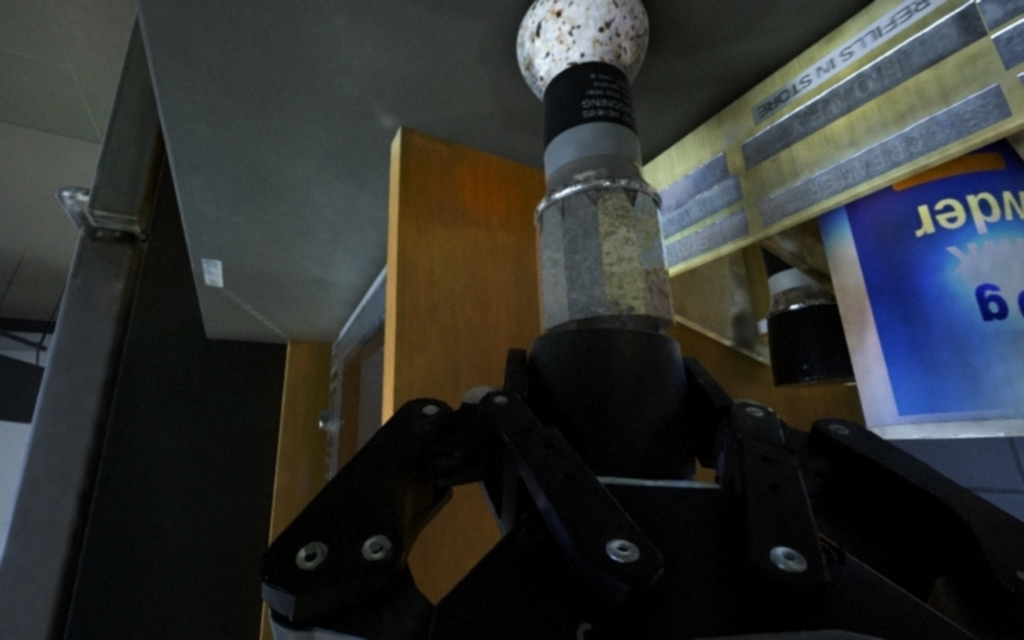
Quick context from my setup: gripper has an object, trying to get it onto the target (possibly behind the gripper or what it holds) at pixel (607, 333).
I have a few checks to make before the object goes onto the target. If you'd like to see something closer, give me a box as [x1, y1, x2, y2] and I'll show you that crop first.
[460, 240, 740, 520]
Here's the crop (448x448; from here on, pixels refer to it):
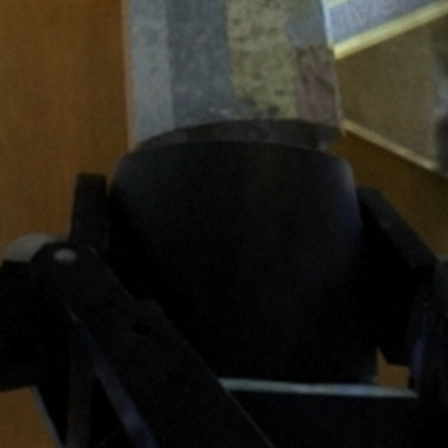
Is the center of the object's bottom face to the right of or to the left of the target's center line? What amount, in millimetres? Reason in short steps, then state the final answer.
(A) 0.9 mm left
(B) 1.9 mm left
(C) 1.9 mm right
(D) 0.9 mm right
Leading end at [228, 166], target at [235, 149]
Gap along the axis ≈ 6.2 mm
Pushed straight on, it lands at [225, 139]
Its miss has a component of 8.4 px left
Scale that way ≈ 4.42 px/mm
Offset = 8.4 / 4.42 = 1.9 mm
Answer: B
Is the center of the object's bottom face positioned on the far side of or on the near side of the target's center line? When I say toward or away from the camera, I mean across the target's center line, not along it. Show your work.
Leading end at [228, 166], target at [235, 149]
Gap along the axis ≈ 6.2 mm
Pushed straight on, it lands at [225, 139]
Its miss has a component of 10.2 px to the near side
Scale that way ≈ 1.03 px/mm
Offset = 10.2 / 1.03 = 9.9 mm
Answer: Near side
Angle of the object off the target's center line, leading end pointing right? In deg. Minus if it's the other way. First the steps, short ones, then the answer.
Leading end at [228, 166]
30 mm back along its center line: [228, 305]
If it were straight, that would be at [242, 305]
The difference has a component of 13.4 px left
At about 4.81 px/mm, that's 13.4 / 4.81 = 2.8 mm
Its back end leans asin(2.8 / 30) = 5° that way, so its leading end points right
Answer: 5
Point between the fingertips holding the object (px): [216, 214]
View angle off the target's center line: 77°
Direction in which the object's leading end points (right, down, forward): [0.05, -0.97, 0.25]
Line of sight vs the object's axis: 78°
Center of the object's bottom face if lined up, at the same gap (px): [237, 174]
